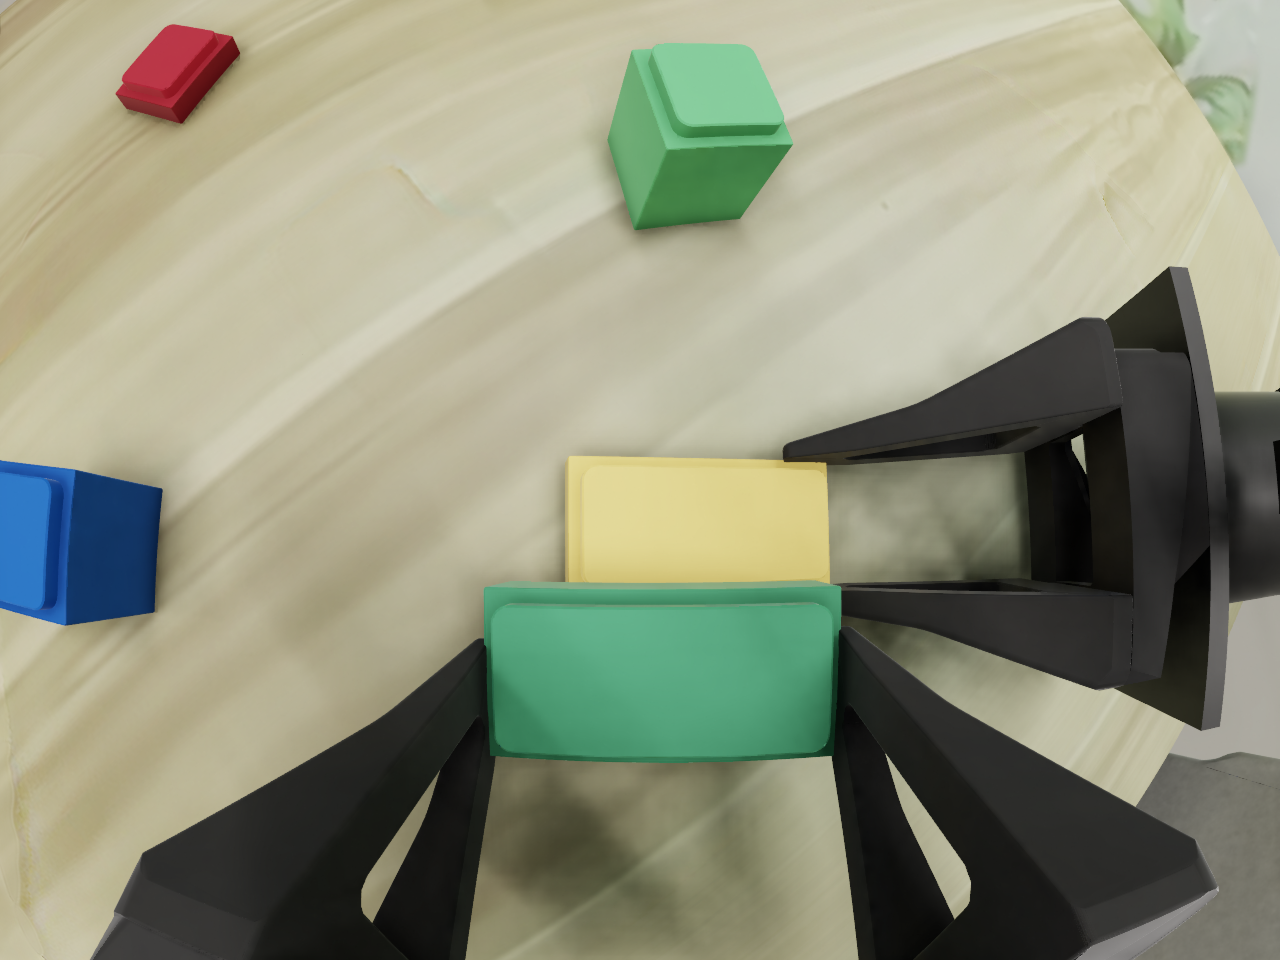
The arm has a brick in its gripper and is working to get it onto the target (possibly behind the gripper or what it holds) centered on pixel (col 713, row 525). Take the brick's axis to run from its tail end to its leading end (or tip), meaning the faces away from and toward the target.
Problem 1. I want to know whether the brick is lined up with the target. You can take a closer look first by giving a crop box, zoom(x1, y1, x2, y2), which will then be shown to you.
zoom(240, 260, 940, 960)
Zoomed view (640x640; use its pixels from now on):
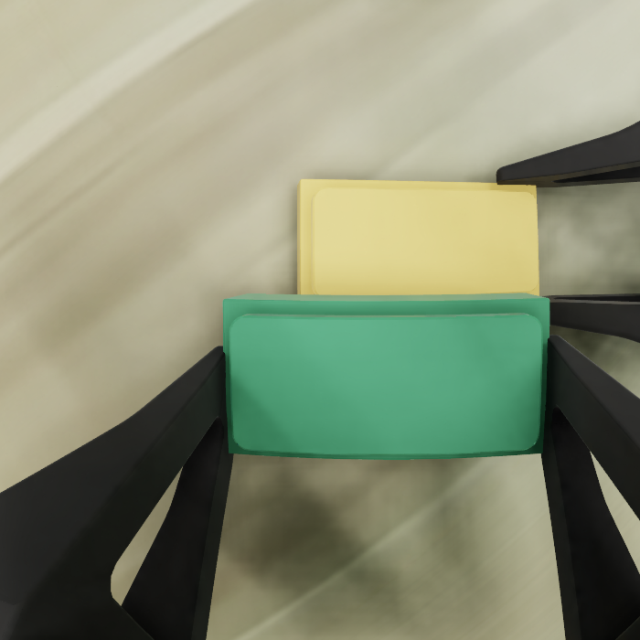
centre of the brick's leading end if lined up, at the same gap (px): (444, 241)
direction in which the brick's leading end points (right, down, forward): [0.04, 0.10, 0.99]
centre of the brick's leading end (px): (386, 364)
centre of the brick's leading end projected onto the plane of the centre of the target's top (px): (378, 359)
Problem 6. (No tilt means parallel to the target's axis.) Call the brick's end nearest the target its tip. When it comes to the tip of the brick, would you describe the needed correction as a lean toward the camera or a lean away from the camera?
Toward
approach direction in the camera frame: [-0.20, 0.11, 0.97]
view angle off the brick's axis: 10.7°
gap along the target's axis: 8.4 mm
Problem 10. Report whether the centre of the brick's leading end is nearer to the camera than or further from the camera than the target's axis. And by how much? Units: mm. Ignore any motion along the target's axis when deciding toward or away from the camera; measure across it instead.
7.2 mm nearer
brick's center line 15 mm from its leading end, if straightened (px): (403, 377)
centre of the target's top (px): (432, 242)
